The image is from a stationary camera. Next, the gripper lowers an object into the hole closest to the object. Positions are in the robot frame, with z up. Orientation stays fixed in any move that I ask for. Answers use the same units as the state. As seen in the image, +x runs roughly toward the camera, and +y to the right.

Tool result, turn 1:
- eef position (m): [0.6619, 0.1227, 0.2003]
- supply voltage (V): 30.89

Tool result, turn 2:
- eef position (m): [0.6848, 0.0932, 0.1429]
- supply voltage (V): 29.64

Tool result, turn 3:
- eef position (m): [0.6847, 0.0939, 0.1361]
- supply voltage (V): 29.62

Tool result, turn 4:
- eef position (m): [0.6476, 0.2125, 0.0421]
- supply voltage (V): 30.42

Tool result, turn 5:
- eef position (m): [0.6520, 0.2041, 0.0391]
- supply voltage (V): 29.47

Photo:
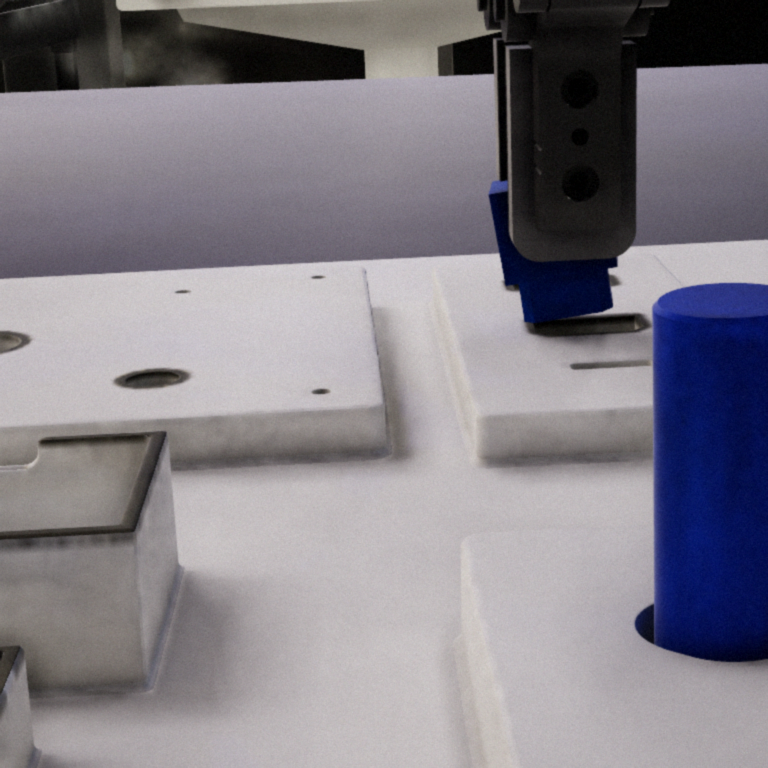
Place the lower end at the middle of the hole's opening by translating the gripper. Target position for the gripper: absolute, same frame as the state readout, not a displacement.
[0.6496, 0.2080, 0.0358]
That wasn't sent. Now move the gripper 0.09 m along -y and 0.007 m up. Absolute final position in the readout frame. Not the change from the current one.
[0.6520, 0.1141, 0.0461]
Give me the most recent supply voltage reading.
29.47 V
